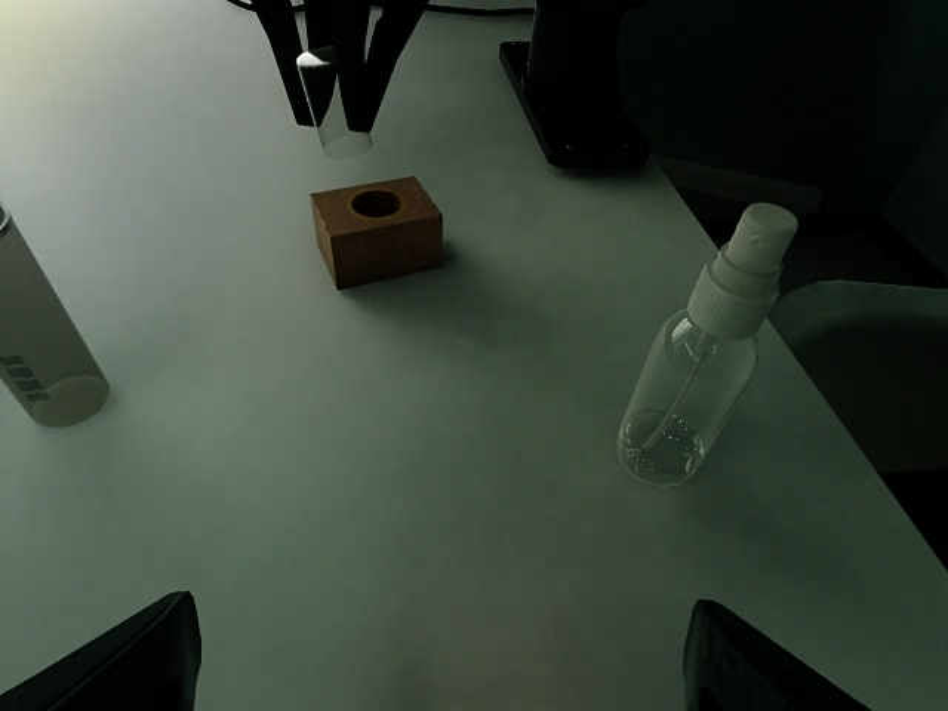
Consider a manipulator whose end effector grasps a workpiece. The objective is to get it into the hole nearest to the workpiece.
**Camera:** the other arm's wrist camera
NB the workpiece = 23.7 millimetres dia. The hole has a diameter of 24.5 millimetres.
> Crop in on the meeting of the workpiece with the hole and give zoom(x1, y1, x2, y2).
zoom(240, 0, 520, 280)
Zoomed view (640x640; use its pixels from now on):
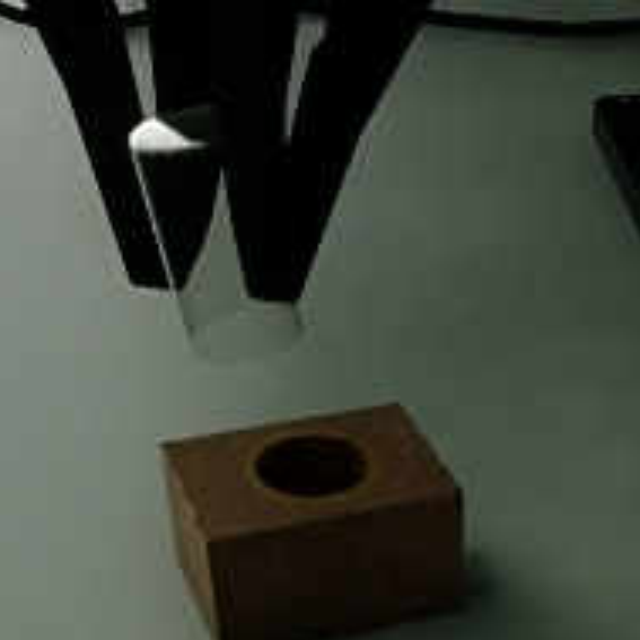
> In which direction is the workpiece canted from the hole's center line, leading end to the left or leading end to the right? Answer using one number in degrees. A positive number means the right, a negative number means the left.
9
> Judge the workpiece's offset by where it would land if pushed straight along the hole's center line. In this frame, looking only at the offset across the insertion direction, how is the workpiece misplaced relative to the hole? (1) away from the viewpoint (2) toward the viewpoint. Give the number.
1
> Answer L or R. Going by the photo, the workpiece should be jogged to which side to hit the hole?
R
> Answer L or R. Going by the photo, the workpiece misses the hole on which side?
L
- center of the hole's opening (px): [312, 465]
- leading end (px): [246, 336]
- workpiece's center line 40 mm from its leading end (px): [191, 131]
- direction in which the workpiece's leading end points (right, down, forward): [0.10, 0.69, 0.72]
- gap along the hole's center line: 26.8 mm
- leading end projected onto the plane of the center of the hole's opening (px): [257, 451]
